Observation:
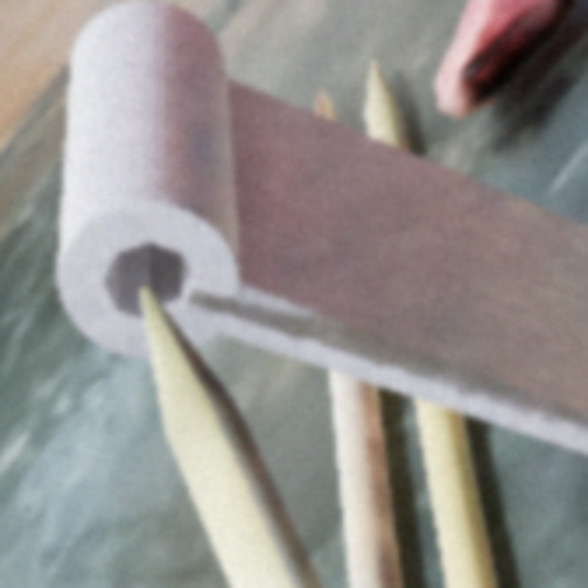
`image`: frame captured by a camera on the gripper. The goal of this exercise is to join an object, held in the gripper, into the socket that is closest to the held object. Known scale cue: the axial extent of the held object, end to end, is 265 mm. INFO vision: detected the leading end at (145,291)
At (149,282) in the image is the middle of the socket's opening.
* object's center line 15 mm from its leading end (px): (202,420)
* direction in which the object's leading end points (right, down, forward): [-0.44, -0.57, 0.69]
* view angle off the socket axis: 26°
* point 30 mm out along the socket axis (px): (150,515)
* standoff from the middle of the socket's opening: 1.2 mm
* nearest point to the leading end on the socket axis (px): (149,290)
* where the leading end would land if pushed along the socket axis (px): (145,283)

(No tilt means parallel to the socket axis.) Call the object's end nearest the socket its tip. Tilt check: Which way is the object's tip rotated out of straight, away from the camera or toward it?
The tip is rotated 7° toward the camera.

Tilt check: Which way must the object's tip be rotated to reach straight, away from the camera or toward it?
The tip must be rotated 7° away from the camera.

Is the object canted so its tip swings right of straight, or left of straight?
Left

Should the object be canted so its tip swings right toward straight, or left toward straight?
Right

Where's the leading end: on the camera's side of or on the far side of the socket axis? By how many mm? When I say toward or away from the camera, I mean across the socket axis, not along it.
0.1 mm to the far side
